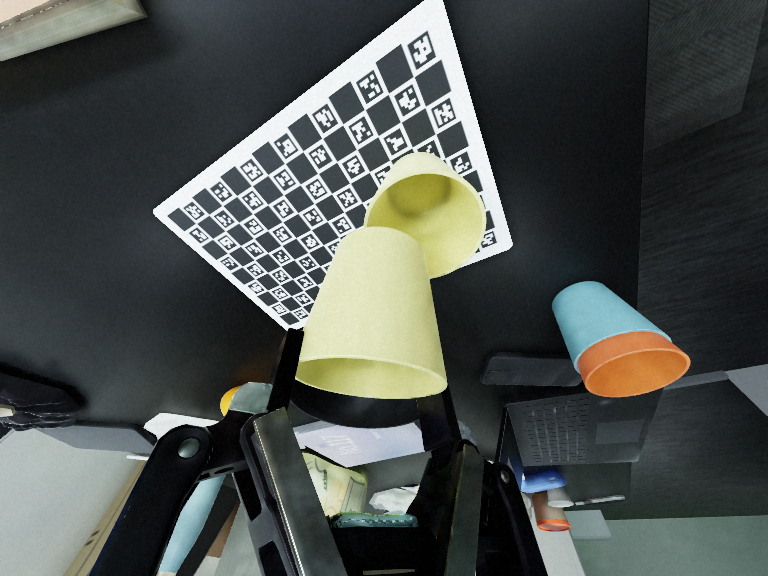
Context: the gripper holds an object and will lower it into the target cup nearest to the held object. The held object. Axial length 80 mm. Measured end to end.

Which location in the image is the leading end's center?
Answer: (381, 257)
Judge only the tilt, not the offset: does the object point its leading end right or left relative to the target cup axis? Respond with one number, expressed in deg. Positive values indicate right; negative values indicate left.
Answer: 2.5
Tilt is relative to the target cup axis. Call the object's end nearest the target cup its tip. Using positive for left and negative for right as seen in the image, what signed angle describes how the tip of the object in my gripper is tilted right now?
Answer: -2.5°
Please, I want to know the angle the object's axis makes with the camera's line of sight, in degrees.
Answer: 50.9 deg
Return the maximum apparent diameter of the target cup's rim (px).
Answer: 116 px
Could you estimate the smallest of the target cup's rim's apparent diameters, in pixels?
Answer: 101 px
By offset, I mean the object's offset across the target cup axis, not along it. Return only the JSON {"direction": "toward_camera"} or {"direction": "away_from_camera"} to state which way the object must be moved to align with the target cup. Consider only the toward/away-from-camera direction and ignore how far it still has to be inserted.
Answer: {"direction": "toward_camera"}
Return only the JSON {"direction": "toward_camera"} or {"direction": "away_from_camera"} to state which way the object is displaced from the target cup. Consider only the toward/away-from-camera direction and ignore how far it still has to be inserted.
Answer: {"direction": "away_from_camera"}
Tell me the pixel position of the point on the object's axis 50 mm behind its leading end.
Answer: (373, 326)
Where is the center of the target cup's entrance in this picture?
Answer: (423, 232)
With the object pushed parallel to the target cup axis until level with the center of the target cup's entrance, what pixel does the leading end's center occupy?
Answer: (382, 249)
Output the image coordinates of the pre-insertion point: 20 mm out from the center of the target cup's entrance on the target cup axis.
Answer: (425, 249)
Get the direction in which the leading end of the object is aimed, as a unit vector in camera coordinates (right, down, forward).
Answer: [0.08, -0.84, 0.54]
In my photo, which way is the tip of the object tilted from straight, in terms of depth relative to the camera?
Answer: Toward the camera
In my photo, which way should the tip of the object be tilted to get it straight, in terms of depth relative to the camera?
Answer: Away from the camera
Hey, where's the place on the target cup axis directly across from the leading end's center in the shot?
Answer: (424, 239)
